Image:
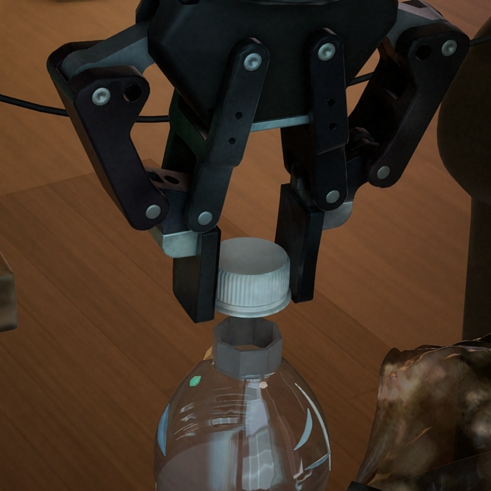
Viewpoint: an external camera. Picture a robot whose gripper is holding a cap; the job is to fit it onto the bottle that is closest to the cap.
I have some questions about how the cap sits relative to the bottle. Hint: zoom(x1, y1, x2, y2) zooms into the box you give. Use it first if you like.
zoom(170, 230, 320, 380)
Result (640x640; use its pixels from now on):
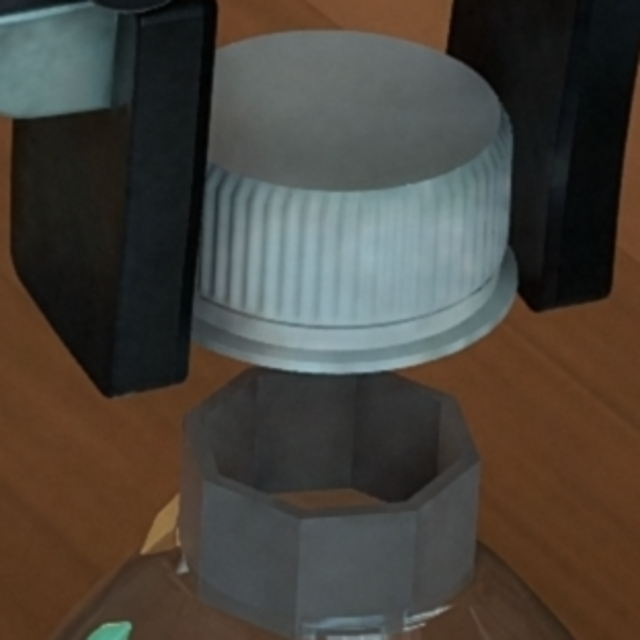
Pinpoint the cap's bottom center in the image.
(326, 278)
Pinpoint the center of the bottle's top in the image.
(331, 437)
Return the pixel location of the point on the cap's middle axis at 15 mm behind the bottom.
(332, 115)
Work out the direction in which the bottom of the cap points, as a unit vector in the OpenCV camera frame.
[-0.03, 0.88, 0.48]
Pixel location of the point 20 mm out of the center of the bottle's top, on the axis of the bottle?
(341, 227)
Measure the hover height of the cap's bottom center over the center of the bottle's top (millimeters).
13.3 mm
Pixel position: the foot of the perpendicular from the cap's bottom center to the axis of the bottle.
(338, 299)
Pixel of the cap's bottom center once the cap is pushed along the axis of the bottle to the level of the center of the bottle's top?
(319, 416)
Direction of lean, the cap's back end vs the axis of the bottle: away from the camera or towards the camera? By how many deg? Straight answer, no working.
away, 1°
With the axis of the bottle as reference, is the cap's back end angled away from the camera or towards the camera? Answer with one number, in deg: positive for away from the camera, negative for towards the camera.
+1
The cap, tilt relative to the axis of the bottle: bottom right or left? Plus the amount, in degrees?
right, 1°
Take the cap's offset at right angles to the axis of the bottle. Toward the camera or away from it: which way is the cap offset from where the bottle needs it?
Away
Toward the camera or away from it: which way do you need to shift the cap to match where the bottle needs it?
Toward
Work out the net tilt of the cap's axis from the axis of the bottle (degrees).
1°
